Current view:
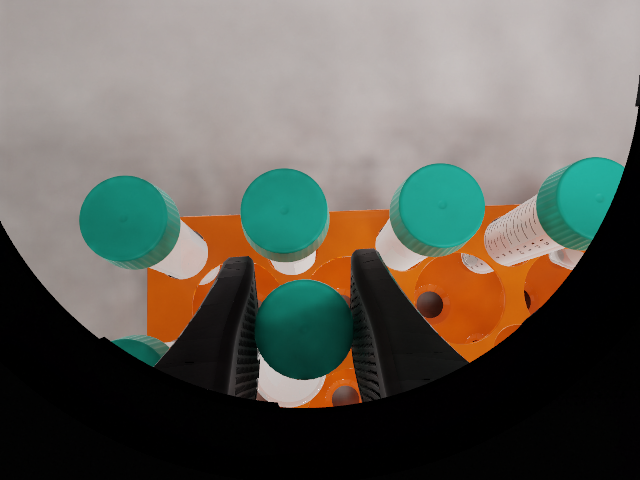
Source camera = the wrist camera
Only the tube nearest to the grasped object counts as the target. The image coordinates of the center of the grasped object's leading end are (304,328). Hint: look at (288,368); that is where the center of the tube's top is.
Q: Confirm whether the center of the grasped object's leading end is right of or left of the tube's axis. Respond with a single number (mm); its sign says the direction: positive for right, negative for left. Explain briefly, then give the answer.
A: Leading end at (304,328), tube at (288,368)
Gap along the axis ≈ 2.7 mm
Pushed straight on, it lands at (305,328)
Its miss has a component of 15.9 px right
Scale that way ≈ 4.56 px/mm
Offset = 15.9 / 4.56 = 3.5 mm
Answer: +3.5
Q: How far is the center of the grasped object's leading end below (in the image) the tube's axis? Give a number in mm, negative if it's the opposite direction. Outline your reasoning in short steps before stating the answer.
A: Leading end at (304,328), tube at (288,368)
Gap along the axis ≈ 2.7 mm
Pushed straight on, it lands at (305,328)
Its miss has a component of 39.6 px up in the image
Scale that way ≈ 4.63 px/mm
Offset = 39.6 / 4.63 = 8.6 mm
Answer: -8.6
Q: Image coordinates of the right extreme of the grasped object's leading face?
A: (354,328)
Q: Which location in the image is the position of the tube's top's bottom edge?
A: (288,407)
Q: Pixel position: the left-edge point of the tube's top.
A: (250,368)
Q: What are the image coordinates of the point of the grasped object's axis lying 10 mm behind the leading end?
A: (304,329)
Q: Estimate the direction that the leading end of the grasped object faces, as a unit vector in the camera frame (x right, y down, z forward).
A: [-0.01, 0.14, 0.99]
